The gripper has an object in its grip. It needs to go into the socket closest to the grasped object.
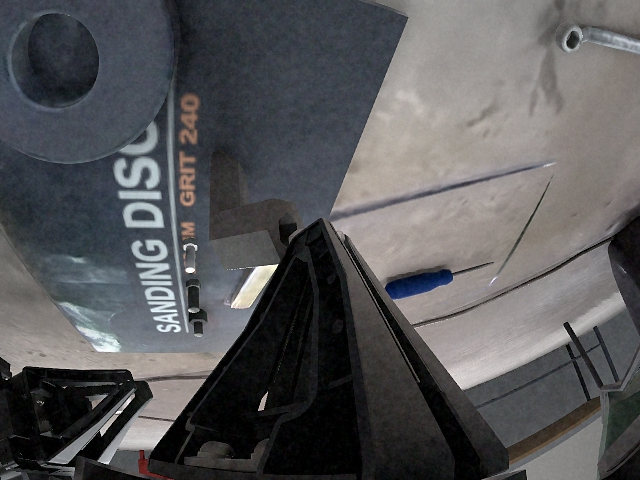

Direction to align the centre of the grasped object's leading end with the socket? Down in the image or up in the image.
up
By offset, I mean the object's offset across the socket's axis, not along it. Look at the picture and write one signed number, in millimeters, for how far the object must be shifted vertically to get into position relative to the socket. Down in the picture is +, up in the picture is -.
-4.9 mm
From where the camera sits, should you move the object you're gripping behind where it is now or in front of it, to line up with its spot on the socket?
Behind
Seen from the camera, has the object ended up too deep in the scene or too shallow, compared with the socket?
Too shallow
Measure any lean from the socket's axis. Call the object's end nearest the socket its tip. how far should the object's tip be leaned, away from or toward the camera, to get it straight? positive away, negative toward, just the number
-14.8°
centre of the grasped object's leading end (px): (297, 244)
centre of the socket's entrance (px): (288, 231)
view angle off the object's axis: 44.0°
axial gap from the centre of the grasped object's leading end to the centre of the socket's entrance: 3.9 mm
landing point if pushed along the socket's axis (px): (287, 245)
